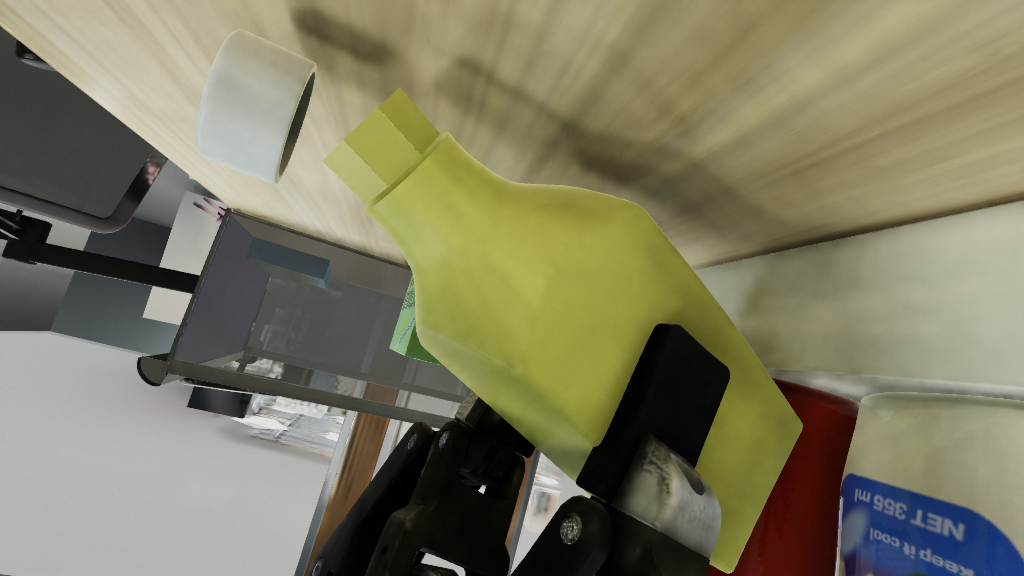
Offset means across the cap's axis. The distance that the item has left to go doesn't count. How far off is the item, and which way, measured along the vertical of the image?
5.3 mm toward the top

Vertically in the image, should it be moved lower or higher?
Lower

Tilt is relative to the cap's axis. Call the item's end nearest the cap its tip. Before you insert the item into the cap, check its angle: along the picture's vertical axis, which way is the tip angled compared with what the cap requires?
Up

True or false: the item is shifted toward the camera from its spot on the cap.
True
